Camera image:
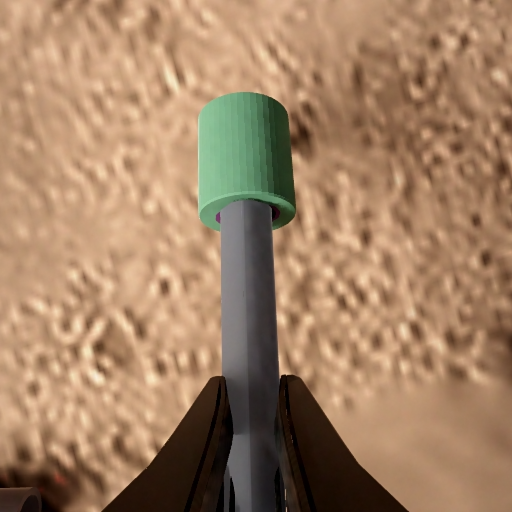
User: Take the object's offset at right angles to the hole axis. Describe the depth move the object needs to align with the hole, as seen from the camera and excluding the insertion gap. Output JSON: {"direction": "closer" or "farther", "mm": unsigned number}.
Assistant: {"direction": "farther", "mm": 4}
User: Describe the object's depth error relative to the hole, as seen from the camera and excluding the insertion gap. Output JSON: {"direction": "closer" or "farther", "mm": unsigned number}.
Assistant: {"direction": "closer", "mm": 4}
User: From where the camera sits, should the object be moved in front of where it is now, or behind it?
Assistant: behind
